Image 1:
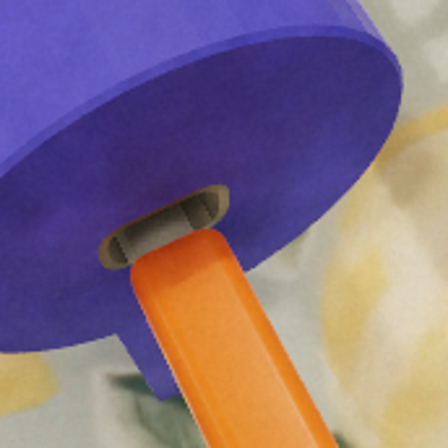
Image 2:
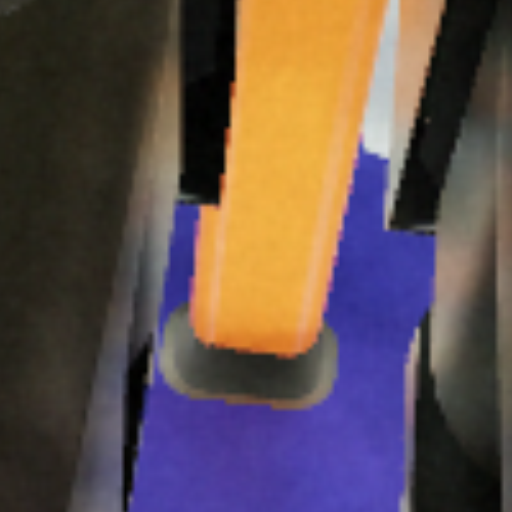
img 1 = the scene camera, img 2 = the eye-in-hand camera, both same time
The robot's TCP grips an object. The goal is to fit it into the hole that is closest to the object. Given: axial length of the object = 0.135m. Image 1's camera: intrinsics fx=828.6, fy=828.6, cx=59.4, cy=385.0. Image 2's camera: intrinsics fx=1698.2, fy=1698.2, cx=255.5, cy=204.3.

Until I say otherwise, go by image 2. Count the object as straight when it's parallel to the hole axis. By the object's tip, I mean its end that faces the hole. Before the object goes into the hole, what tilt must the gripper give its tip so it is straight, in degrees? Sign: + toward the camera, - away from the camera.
+5°
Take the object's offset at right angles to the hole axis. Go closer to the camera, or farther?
Closer.
